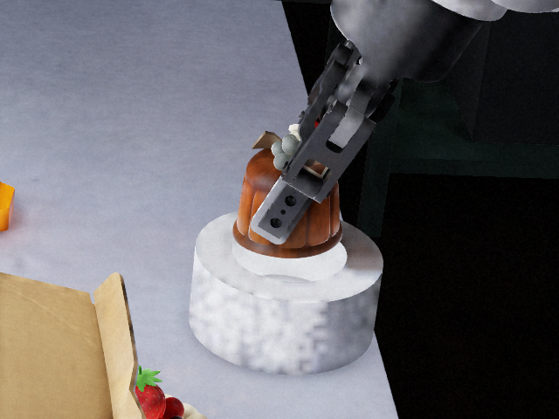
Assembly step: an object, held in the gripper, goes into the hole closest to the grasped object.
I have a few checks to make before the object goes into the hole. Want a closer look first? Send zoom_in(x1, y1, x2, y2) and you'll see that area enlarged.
zoom_in(190, 100, 420, 330)
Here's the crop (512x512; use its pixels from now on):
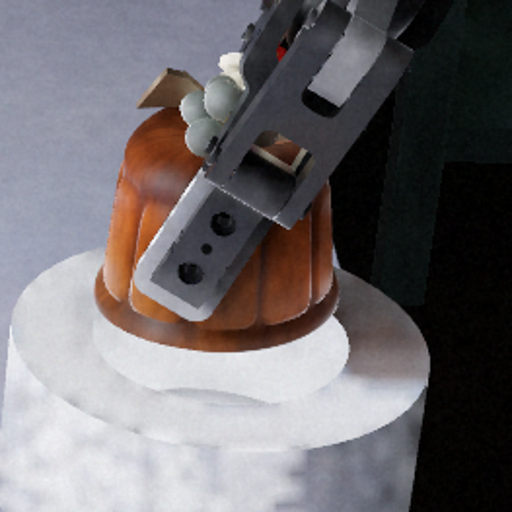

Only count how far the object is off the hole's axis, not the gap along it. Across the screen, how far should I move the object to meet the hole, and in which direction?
2.4 mm to the right

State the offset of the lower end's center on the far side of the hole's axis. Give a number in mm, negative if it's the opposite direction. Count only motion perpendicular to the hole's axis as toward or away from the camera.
15.3

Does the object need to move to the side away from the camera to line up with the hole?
No

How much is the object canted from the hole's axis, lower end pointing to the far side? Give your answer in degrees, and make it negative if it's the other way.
-1.3

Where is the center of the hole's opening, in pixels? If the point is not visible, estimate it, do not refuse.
(221, 338)

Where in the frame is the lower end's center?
(216, 298)

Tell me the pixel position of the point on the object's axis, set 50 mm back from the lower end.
(224, 123)

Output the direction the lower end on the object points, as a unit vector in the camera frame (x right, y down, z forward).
[-0.04, 0.89, 0.46]

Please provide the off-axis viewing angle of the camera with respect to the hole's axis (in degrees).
60.1 deg

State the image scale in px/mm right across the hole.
3.9

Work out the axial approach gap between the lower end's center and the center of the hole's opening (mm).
2.9 mm

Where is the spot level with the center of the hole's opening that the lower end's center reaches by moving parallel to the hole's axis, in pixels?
(215, 307)
